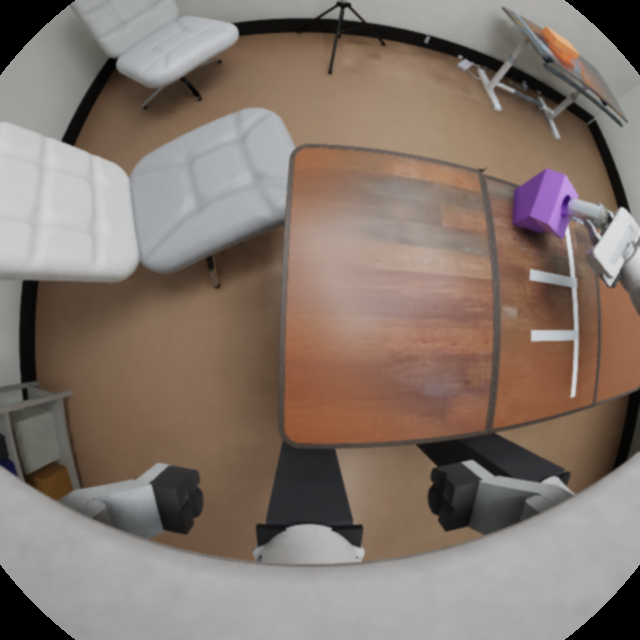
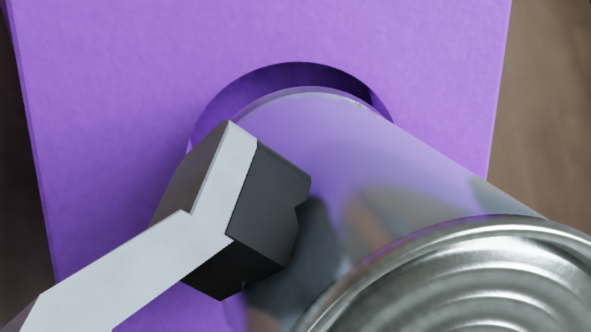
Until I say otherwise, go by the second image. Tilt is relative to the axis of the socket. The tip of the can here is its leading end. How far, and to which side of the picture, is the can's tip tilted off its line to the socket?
7° to the left
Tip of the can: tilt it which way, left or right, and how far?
7° to the right
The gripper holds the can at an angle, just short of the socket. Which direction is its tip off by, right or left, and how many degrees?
Left, 7 degrees
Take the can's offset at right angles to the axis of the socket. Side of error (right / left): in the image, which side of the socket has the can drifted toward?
Right
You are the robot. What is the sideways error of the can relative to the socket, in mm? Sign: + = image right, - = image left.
+0.7 mm
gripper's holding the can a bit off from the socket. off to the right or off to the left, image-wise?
to the right
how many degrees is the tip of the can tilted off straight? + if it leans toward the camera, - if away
-5°
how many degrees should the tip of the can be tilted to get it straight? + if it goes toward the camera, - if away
+5°
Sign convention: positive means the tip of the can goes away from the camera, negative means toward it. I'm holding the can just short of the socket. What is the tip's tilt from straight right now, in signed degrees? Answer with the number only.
5
